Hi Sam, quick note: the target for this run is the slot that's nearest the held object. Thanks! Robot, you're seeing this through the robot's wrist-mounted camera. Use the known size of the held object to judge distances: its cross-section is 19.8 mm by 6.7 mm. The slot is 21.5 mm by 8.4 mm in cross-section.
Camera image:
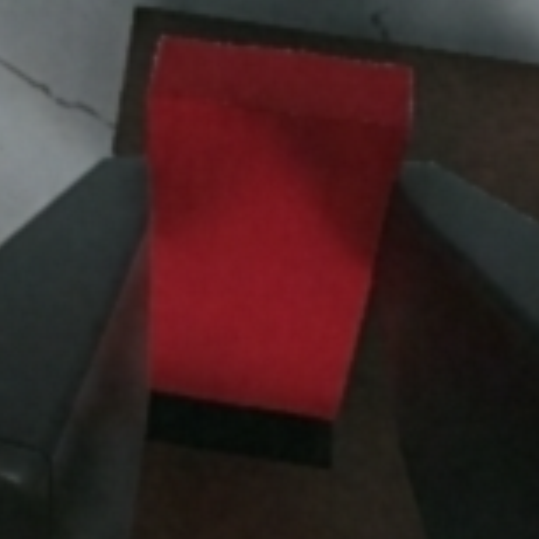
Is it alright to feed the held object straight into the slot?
Not yet. Swing the held object's back end 4.4 degrees right and 4.5 degrees away from the camera, pivoting on its leading end. Roll it 3.4 degrees counterclockwise, as seen from its back end. Then guide it straight in.

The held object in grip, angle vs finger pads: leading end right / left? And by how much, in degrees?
Left, 0.6 degrees

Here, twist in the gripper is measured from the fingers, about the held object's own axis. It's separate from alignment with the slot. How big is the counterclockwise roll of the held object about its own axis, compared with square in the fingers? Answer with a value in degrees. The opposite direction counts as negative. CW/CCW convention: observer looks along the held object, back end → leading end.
-8.6

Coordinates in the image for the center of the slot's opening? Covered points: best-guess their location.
(228, 417)

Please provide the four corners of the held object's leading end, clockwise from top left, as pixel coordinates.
(147, 333), (340, 364), (336, 423), (136, 389)

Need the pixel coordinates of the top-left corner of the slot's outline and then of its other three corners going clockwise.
(129, 367), (331, 399), (332, 470), (121, 435)

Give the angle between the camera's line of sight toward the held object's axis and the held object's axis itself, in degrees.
31.1 degrees

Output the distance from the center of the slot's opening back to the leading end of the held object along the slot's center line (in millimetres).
6.5 mm

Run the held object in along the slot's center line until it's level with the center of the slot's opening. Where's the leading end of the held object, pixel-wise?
(228, 412)

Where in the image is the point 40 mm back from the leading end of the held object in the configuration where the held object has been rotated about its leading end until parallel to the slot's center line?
(322, 93)

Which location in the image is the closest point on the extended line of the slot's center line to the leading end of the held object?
(238, 382)
